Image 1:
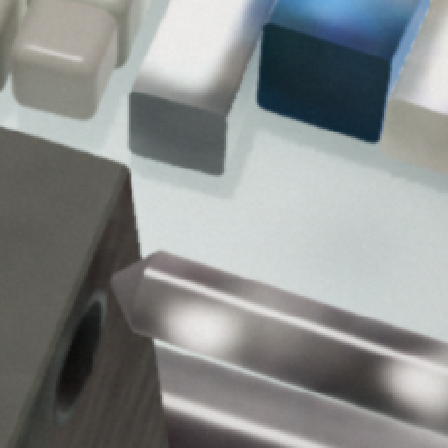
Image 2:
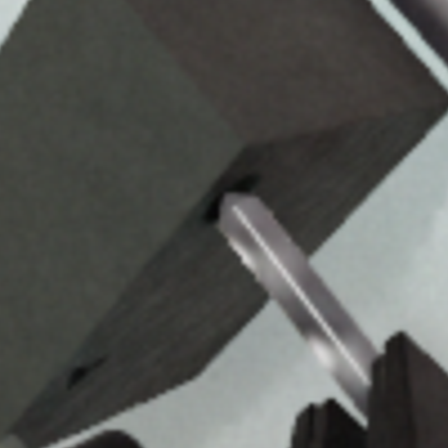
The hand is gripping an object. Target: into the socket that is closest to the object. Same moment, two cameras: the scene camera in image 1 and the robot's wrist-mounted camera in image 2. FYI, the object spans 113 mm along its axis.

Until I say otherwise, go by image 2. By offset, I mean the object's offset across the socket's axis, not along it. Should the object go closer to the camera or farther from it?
Farther
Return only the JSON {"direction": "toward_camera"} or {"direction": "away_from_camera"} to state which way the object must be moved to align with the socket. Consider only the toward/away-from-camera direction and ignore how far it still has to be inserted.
{"direction": "away_from_camera"}
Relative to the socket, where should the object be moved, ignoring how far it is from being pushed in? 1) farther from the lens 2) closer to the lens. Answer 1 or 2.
1
